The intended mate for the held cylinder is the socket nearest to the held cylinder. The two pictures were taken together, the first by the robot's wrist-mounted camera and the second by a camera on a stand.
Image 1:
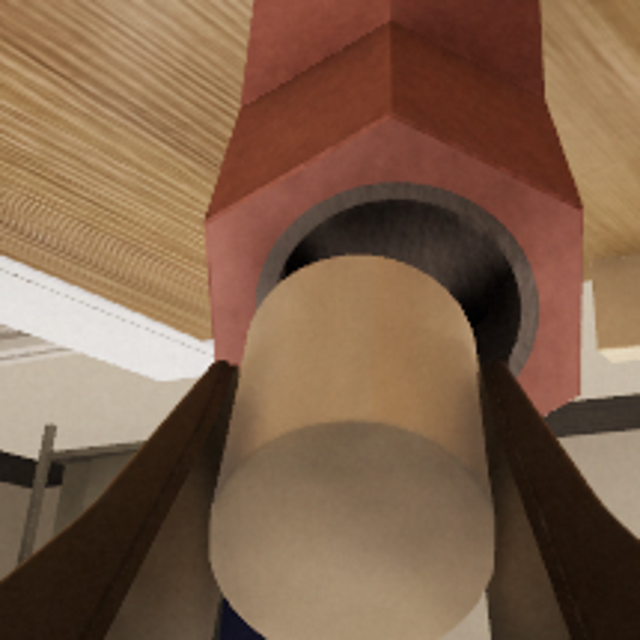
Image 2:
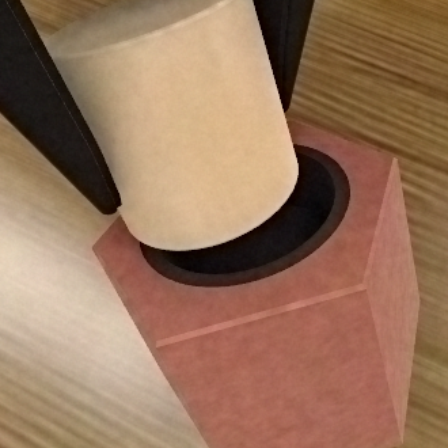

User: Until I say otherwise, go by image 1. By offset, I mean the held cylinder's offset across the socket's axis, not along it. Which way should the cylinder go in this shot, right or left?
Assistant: It should go right.

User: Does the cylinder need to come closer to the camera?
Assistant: Yes.

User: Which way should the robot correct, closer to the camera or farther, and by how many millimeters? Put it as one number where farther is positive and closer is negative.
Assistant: -1.5 mm

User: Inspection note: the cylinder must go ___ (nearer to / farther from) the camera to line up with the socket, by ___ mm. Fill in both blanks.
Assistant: Nearer to, 1.5 mm
